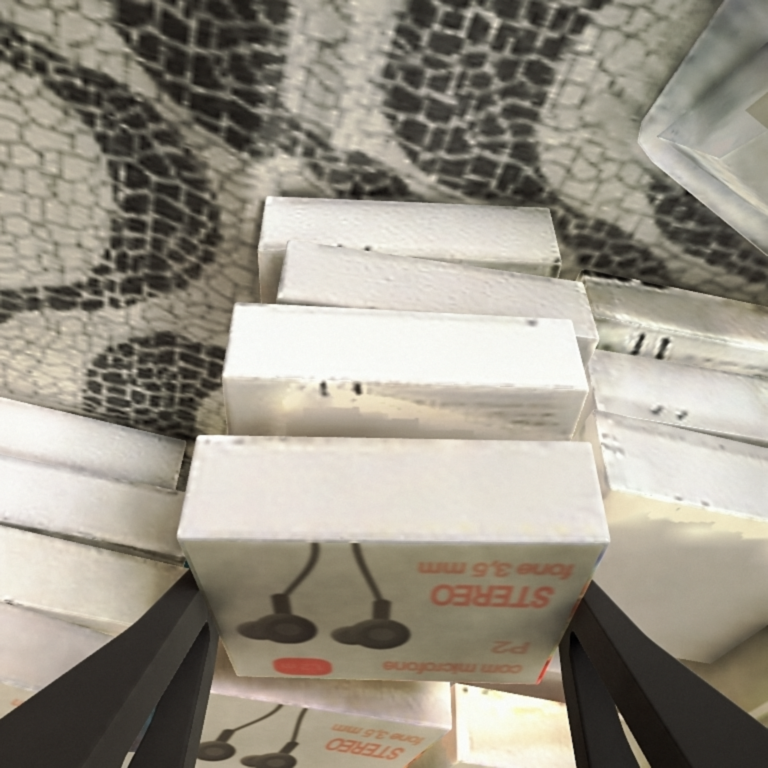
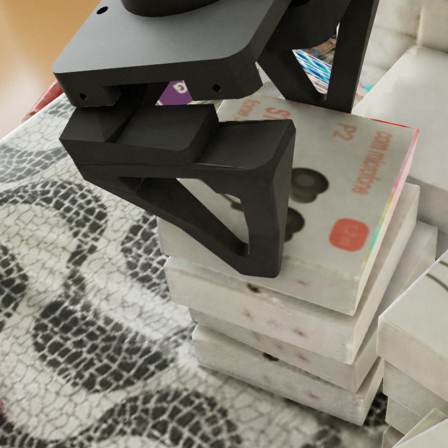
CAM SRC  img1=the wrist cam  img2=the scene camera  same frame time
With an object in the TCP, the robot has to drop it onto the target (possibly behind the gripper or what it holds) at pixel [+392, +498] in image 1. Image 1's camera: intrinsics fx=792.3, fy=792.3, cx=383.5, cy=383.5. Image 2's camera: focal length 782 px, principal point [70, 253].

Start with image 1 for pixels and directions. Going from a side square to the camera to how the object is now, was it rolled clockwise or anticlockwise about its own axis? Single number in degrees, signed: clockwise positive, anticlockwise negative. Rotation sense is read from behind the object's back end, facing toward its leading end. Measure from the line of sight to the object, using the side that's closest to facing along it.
0.0
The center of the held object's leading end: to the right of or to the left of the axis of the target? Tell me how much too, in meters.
0.0006 m left
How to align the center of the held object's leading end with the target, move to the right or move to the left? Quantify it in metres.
0.0006 m right
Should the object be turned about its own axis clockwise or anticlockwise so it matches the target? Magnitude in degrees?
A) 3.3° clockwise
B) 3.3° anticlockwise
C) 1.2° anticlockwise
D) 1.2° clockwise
A
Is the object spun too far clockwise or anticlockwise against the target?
anticlockwise
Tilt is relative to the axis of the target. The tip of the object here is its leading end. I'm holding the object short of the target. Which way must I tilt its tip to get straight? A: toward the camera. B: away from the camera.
B
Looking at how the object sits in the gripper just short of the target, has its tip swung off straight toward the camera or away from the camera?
Its tip has swung 5.8° toward the camera.
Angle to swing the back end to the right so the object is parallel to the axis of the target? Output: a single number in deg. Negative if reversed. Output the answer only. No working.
+1.2
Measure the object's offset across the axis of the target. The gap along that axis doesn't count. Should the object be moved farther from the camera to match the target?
Yes
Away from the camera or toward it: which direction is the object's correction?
Away from the camera.
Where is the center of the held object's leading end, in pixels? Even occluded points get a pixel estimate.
[390, 528]
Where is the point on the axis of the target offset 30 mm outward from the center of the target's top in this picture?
[393, 616]
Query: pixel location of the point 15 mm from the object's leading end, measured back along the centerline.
[389, 591]
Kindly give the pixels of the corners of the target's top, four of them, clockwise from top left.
[220, 376], [588, 393], [518, 588], [244, 578]
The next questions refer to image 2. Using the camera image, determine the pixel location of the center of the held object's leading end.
[285, 211]
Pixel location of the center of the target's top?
[290, 226]
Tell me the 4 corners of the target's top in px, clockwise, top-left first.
[240, 146], [419, 184], [352, 326], [162, 266]
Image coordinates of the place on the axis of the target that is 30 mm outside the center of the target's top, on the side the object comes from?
[286, 172]
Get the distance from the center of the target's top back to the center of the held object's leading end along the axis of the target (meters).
0.0091
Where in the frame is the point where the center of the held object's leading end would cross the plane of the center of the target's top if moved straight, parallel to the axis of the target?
[286, 226]
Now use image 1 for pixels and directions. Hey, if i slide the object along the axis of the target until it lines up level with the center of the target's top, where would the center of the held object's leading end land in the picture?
[390, 496]
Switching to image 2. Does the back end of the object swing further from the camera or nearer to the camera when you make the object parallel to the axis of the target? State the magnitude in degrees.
3.2° further
